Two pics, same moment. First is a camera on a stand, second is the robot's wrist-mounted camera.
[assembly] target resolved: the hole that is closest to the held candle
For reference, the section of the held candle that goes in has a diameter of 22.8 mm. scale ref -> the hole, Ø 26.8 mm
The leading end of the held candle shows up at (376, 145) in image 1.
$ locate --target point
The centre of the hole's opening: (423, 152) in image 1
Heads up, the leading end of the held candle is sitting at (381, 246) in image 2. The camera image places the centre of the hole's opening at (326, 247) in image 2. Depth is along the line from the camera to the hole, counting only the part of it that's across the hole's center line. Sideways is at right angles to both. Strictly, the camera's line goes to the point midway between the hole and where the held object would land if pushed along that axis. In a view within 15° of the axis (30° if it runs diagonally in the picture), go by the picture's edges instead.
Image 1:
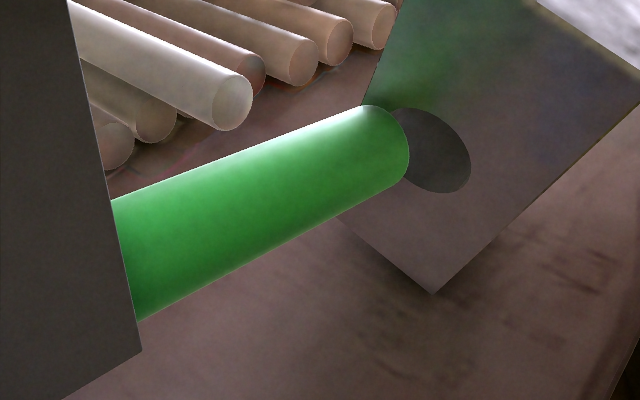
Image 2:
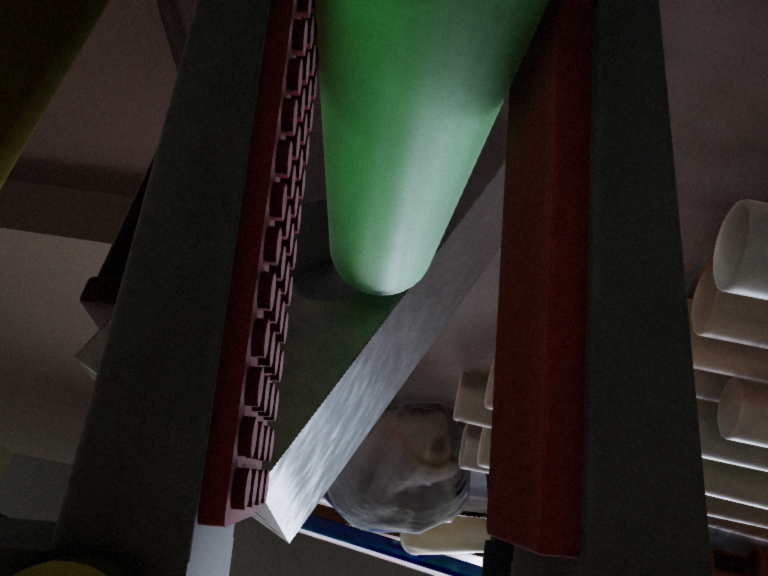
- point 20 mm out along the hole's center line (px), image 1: (380, 200)
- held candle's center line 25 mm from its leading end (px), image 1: (309, 176)
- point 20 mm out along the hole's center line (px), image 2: (319, 194)
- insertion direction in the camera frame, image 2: [0.01, 0.50, 0.87]
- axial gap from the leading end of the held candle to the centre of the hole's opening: 0.0032 m
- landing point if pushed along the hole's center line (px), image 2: (381, 253)
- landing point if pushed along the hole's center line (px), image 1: (383, 138)

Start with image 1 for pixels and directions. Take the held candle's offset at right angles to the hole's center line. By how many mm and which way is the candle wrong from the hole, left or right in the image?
10.1 mm left

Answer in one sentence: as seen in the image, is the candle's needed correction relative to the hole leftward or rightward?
Its needed correction is rightward.

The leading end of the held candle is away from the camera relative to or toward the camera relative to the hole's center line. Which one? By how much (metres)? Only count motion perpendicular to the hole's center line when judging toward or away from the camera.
0.0072 m away

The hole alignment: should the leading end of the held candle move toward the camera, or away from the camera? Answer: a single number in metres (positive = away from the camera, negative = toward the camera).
-0.0072

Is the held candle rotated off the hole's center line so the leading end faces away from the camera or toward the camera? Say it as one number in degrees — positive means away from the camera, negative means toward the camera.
10

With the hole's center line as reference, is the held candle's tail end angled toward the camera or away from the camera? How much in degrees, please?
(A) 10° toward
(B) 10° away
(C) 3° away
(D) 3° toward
A
